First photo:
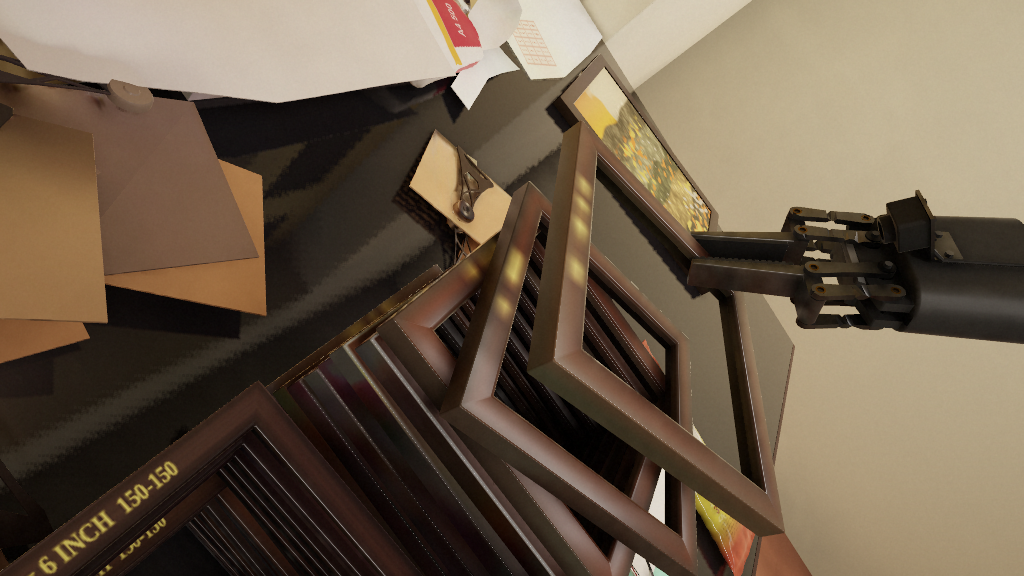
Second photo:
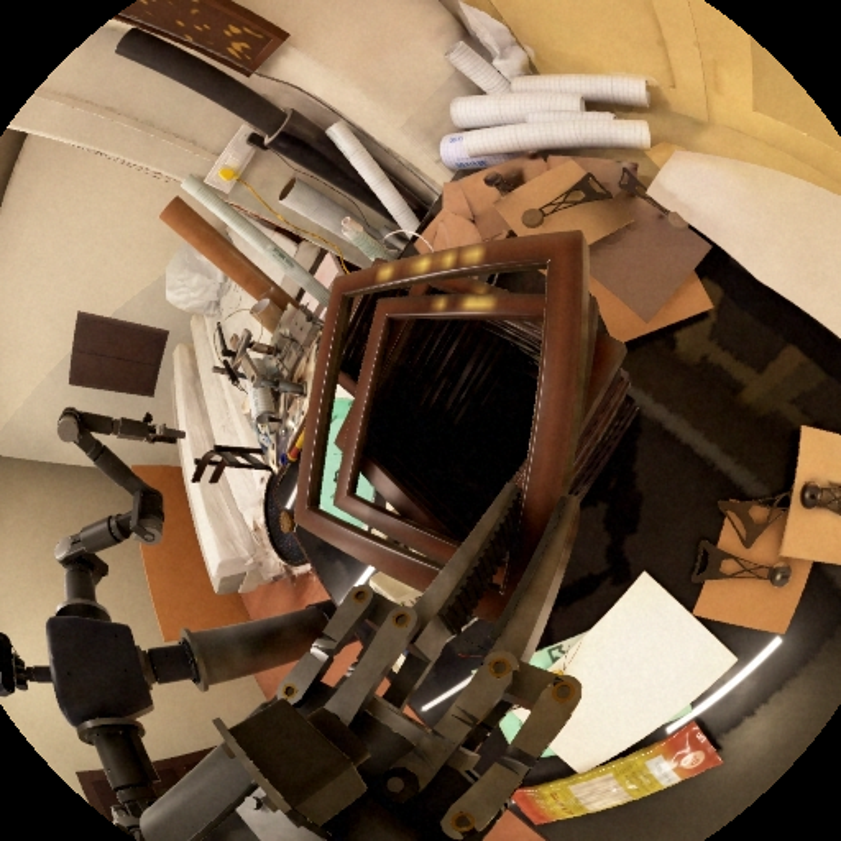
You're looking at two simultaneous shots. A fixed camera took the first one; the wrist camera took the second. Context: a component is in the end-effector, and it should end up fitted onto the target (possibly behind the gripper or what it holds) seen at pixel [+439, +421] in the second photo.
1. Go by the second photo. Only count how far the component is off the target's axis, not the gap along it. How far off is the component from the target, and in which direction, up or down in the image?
3 mm up
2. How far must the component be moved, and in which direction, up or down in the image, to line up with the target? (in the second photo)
3 mm down
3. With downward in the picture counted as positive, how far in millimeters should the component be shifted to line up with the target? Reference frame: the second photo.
+3 mm
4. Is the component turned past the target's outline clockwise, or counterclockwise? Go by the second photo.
counterclockwise
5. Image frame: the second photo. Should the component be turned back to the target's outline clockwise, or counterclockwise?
clockwise
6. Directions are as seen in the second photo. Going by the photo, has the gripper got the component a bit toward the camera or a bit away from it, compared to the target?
A bit toward the camera, 11 mm.
